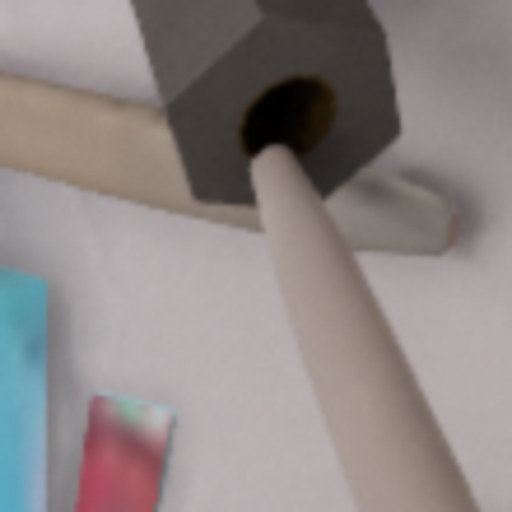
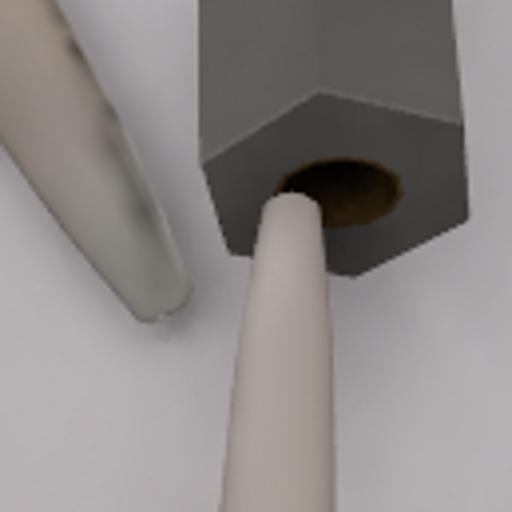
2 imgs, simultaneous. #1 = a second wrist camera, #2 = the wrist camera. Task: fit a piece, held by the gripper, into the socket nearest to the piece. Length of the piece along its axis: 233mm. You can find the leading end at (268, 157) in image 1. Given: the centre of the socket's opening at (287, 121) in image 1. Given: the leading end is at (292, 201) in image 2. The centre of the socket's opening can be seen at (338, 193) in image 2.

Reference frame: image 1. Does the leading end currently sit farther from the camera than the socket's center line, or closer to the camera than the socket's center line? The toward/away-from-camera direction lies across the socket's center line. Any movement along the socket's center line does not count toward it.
Farther

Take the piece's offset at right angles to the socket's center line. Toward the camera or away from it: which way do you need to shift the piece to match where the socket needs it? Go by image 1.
Toward

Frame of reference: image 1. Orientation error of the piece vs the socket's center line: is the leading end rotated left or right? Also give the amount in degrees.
0°

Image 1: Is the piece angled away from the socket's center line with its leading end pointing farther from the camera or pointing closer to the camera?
Closer
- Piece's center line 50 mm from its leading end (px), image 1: (382, 425)
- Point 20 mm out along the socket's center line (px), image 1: (325, 207)
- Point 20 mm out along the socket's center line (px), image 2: (345, 318)
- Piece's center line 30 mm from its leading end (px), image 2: (283, 402)
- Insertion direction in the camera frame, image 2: [0.00, -0.92, 0.40]
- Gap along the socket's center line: 1.2 mm
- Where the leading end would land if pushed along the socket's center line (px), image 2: (291, 193)
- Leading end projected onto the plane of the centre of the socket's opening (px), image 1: (266, 152)
